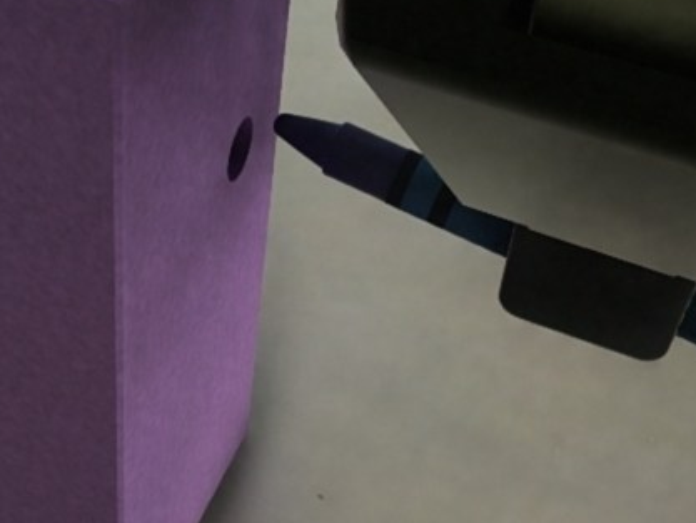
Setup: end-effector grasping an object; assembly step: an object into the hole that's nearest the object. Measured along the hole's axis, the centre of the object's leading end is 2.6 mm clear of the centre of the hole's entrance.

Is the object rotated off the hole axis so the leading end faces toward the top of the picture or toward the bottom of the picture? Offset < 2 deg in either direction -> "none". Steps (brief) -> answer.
Leading end at (274, 120)
30 mm back along its center line: (477, 212)
If it were straight, that would be at (489, 179)
The difference has a component of 34.5 px toward the bottom of the picture
At about 7.69 px/mm, that's 34.5 / 7.69 = 4.5 mm
Its rear end leans asin(4.5 / 30) = 9° that way, so its leading end points toward the top of the picture
Answer: Up
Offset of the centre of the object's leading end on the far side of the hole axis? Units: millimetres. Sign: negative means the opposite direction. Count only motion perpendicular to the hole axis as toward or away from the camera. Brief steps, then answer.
Leading end at (274, 120), hole at (240, 149)
Gap along the axis ≈ 2.6 mm
Pushed straight in, it lands at (257, 115)
Its miss has a component of 7.3 px to the far side
Scale that way ≈ 1.97 px/mm
Offset = 7.3 / 1.97 = 3.7 mm
Answer: 3.7
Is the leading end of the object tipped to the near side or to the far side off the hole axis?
Near side
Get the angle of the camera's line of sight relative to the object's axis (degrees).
78 deg
